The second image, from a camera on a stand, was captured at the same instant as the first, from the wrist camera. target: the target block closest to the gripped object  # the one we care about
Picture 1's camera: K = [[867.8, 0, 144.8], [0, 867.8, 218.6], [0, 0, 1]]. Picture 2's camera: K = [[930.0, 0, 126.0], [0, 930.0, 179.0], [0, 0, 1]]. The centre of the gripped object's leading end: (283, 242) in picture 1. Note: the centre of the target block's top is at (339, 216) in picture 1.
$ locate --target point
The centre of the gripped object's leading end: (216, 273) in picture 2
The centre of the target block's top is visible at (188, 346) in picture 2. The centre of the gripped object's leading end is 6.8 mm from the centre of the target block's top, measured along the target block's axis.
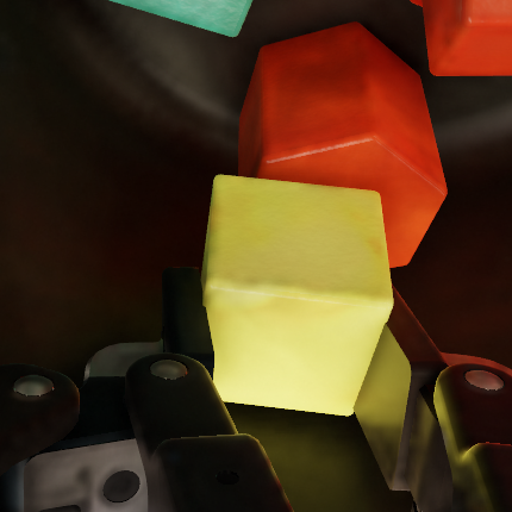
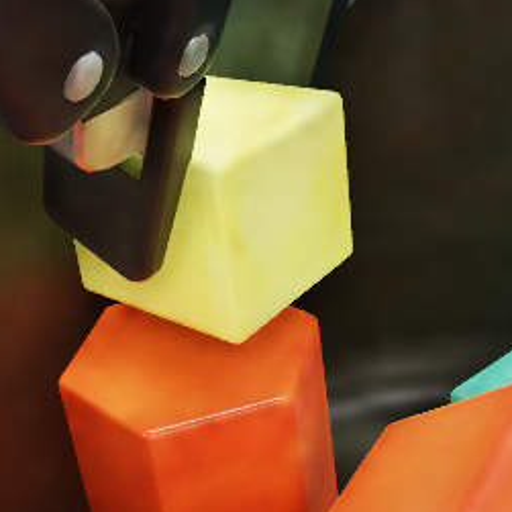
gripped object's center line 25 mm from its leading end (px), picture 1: (284, 342)
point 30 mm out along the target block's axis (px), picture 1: (351, 334)
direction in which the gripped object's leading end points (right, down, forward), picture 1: [0.11, -0.69, 0.72]
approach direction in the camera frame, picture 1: [0.09, -0.69, 0.71]
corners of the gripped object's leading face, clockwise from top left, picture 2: (81, 290), (199, 215), (355, 255), (240, 349)
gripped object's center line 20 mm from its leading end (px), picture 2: (201, 160)
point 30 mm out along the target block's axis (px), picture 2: (157, 173)
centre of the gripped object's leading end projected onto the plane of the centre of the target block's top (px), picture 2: (222, 308)
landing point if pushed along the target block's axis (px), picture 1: (282, 217)

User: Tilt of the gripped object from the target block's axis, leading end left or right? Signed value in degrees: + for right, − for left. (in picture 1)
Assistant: 1

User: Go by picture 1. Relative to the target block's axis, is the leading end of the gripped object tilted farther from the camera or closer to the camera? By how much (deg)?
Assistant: farther, 1 degree

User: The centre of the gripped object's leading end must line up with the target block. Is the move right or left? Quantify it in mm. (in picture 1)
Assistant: right, 11 mm

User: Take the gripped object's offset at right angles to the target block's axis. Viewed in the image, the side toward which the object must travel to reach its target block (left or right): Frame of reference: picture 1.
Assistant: Right

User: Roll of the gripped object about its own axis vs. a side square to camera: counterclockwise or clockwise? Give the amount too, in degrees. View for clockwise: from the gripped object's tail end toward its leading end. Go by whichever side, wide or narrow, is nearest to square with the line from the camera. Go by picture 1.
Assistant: clockwise, 9 degrees
